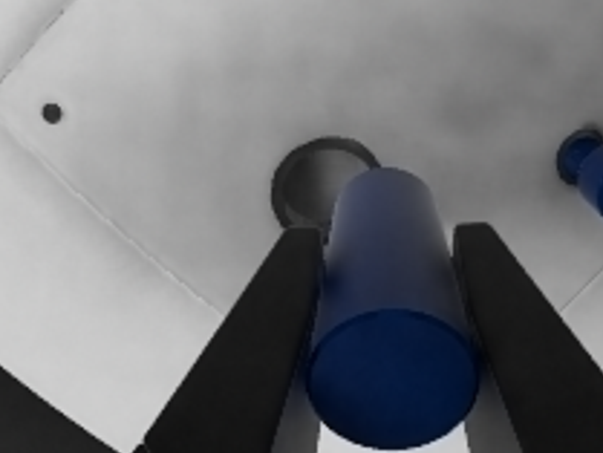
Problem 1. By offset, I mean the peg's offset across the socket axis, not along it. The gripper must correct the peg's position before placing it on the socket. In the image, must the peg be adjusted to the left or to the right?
To the left
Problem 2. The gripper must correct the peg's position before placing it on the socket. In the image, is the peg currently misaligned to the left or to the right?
To the right
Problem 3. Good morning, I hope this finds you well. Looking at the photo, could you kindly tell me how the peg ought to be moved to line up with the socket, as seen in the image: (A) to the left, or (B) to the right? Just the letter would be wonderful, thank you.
A
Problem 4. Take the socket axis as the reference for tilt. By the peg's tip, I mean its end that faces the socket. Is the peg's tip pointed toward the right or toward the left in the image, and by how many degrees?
Toward the right, 8°
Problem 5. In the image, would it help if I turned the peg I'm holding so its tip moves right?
No
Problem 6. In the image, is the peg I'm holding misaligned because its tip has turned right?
Yes
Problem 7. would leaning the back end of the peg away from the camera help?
yes
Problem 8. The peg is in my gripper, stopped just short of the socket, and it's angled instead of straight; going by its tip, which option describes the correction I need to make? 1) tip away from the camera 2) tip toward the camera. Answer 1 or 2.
2
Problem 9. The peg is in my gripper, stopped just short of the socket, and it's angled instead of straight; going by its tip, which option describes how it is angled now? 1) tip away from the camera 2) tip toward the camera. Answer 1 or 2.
1
